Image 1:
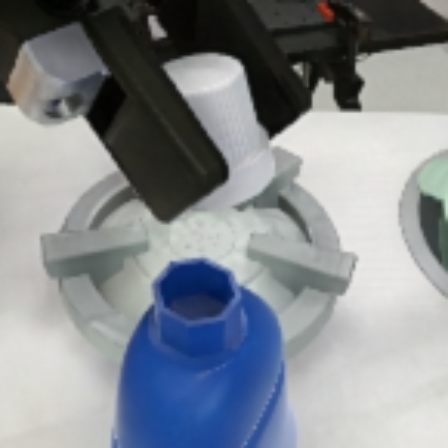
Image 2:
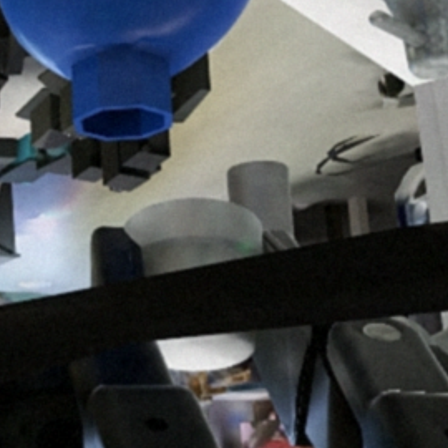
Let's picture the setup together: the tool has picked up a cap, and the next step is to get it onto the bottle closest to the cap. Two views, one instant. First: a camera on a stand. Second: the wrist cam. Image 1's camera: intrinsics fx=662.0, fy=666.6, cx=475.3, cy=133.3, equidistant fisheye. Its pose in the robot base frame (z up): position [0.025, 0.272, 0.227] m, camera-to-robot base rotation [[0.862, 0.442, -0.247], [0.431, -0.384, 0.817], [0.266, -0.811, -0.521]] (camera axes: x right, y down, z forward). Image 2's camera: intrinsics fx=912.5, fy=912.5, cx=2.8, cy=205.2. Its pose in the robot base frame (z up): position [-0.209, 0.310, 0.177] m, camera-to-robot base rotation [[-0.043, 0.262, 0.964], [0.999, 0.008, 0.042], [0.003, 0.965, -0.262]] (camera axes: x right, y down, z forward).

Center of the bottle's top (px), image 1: (196, 289)
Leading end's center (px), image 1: (216, 176)
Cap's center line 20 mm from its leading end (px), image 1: (198, 88)
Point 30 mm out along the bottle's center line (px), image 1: (195, 182)
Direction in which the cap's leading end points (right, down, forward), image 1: [-0.01, 0.87, 0.49]
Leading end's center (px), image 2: (191, 230)
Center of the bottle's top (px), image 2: (123, 123)
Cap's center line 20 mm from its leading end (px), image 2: (197, 333)
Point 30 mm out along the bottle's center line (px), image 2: (129, 276)
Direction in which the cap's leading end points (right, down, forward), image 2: [0.05, -0.86, 0.50]
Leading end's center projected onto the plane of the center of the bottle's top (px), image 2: (184, 115)
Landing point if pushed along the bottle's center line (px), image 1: (214, 253)

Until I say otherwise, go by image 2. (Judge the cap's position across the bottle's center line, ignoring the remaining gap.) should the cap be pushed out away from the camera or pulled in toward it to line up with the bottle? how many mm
pushed out away from the camera, 2.4 mm

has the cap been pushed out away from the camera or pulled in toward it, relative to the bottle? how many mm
pulled in toward the camera, 2.4 mm

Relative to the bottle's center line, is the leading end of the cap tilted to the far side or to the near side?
Far side

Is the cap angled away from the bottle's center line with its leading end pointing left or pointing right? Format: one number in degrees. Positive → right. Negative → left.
0
